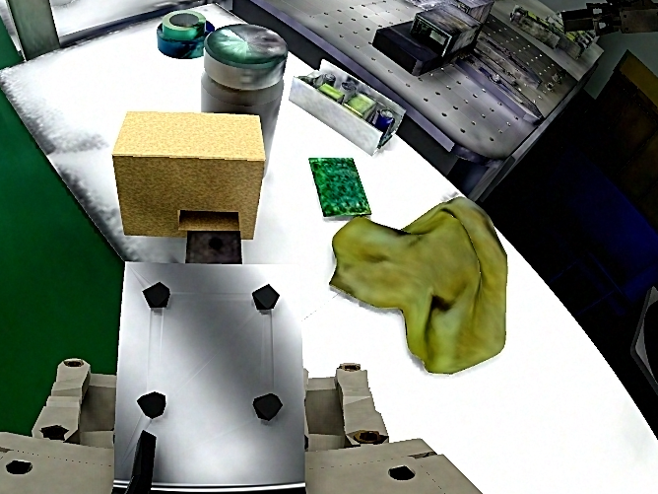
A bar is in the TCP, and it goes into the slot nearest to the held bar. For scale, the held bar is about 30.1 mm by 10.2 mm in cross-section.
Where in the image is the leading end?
(214, 236)

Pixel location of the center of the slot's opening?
(209, 221)

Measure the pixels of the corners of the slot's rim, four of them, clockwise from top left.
(177, 210), (241, 212), (239, 231), (178, 229)

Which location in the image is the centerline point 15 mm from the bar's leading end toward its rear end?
(213, 256)

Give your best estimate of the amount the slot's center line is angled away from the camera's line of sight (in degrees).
45.1°

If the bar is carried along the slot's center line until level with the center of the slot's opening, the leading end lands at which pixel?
(214, 231)

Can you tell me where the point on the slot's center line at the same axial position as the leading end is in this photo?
(209, 226)

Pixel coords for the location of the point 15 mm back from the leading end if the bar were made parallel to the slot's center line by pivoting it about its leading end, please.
(213, 256)

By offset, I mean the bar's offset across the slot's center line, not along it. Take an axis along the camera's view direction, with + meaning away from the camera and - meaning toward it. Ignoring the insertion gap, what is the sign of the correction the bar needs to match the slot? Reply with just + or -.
-

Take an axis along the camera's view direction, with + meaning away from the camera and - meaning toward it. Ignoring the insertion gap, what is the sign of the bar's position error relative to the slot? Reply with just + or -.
+

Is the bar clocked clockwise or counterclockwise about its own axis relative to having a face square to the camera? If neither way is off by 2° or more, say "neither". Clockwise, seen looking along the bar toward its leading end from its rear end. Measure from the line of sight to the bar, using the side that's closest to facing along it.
neither
